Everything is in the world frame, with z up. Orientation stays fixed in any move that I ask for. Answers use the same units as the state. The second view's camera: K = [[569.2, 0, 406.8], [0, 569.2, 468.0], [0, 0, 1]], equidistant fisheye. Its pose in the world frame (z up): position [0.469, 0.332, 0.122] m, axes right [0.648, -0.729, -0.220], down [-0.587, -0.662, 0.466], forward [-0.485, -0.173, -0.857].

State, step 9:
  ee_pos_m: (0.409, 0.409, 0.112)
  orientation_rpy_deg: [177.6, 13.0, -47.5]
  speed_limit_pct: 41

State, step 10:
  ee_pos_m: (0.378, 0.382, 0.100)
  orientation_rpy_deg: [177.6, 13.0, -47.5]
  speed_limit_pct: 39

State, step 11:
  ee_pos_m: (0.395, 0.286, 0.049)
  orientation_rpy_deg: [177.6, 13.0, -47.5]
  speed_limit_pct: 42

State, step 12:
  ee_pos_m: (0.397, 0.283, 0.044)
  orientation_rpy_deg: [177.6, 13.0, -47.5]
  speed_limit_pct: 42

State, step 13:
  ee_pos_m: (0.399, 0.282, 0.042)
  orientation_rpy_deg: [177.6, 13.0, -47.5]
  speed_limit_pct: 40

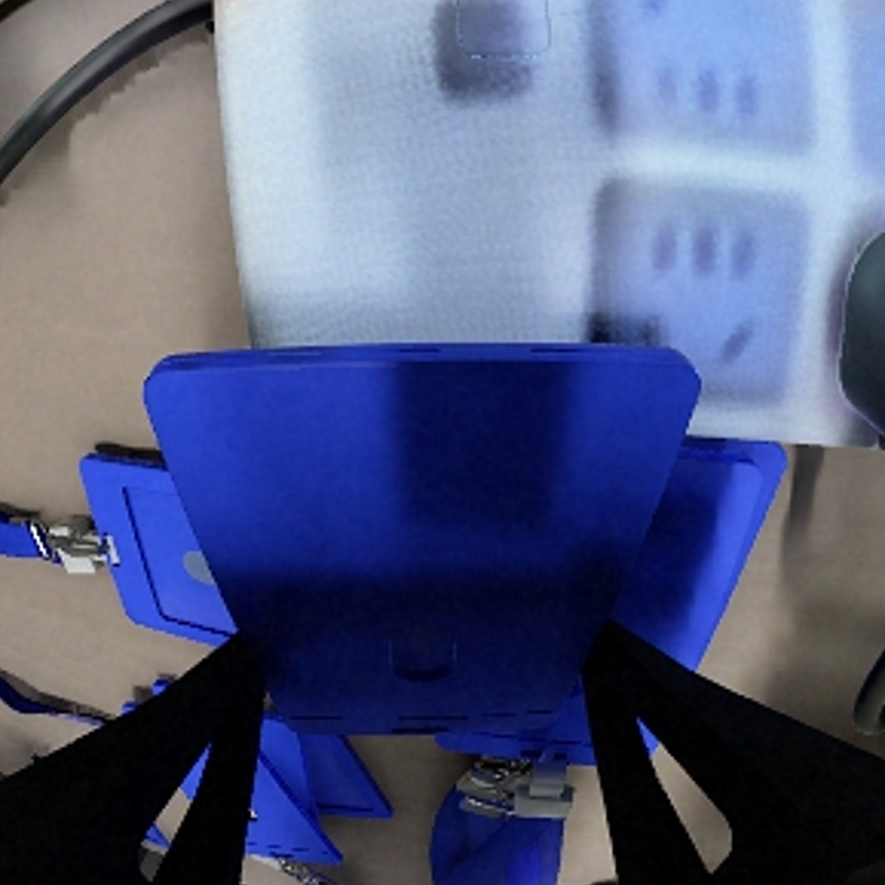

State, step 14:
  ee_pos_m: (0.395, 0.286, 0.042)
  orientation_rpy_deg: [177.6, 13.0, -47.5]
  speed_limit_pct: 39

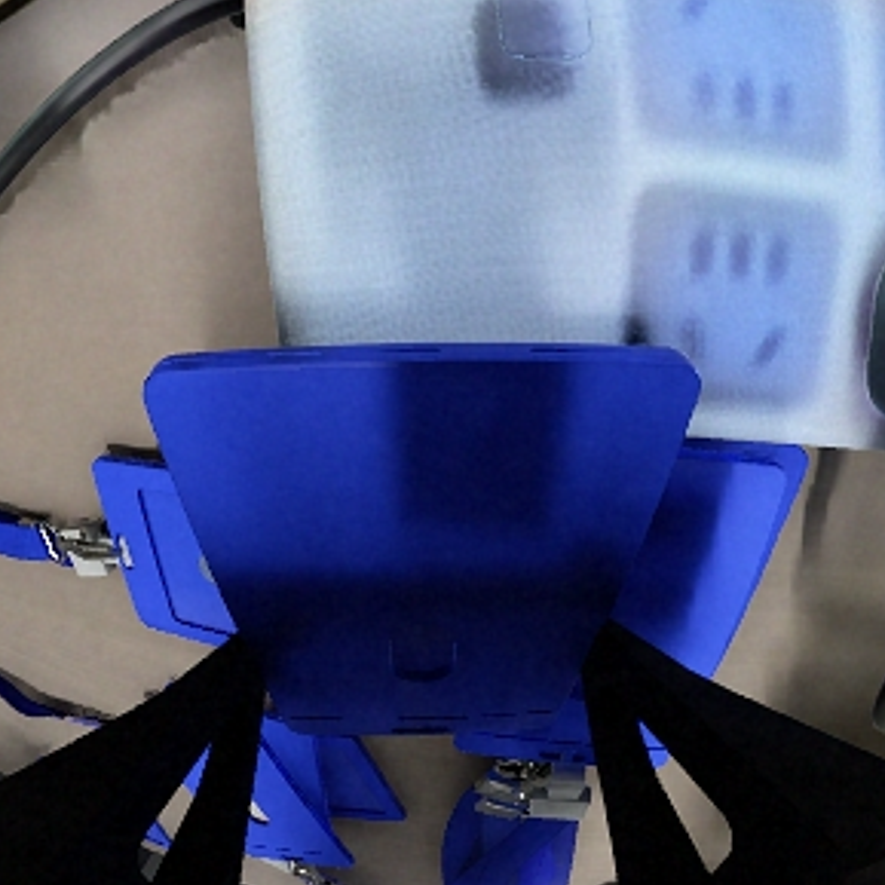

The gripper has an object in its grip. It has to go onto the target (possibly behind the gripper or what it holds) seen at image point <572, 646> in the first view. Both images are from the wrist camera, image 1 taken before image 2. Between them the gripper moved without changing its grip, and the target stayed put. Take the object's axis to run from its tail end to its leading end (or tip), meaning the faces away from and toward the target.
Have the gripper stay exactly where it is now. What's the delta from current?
(0.000, 0.000, 0.000)
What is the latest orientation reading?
[177.6, 13.0, -47.5]
